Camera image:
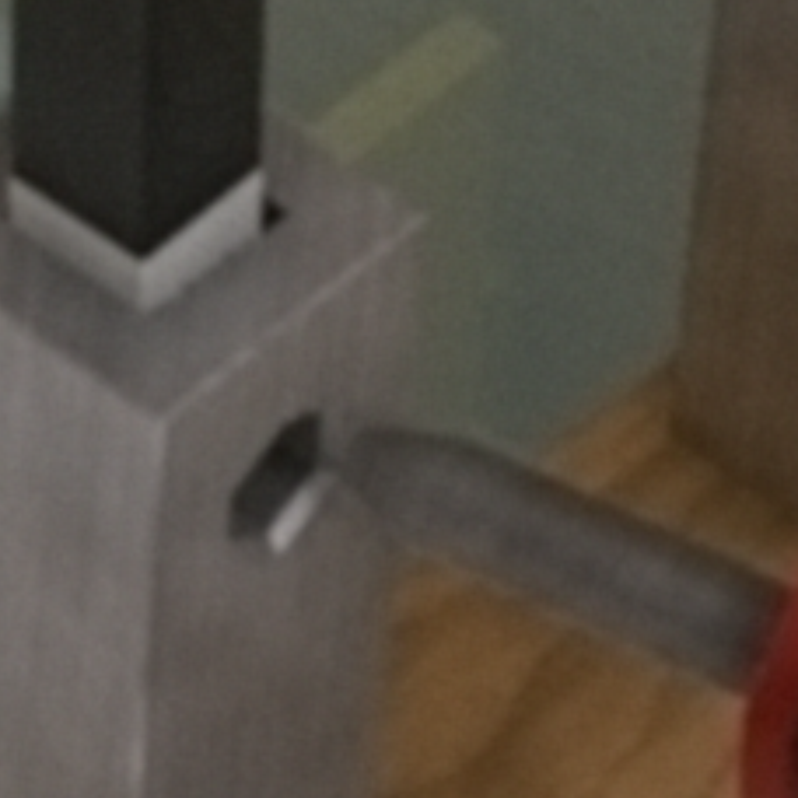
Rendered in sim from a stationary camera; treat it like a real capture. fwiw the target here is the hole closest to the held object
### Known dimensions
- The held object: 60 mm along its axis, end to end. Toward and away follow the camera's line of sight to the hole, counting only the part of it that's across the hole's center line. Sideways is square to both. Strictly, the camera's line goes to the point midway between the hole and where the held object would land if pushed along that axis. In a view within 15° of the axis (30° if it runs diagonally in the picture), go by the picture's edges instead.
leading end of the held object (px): (354, 454)
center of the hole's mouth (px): (283, 484)
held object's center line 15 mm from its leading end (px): (613, 572)
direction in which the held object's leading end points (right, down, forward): [-0.83, -0.35, 0.43]
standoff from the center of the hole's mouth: 0.0047 m
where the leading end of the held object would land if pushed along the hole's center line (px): (282, 406)
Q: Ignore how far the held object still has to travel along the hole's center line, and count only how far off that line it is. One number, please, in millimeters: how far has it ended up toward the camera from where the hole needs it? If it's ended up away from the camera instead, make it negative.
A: +5.1 mm
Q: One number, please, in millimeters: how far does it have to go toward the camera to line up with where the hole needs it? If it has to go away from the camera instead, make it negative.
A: -5.1 mm
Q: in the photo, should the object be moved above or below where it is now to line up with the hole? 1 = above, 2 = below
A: 2
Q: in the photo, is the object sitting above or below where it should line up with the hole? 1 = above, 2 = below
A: 1
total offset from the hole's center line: 0.0060 m
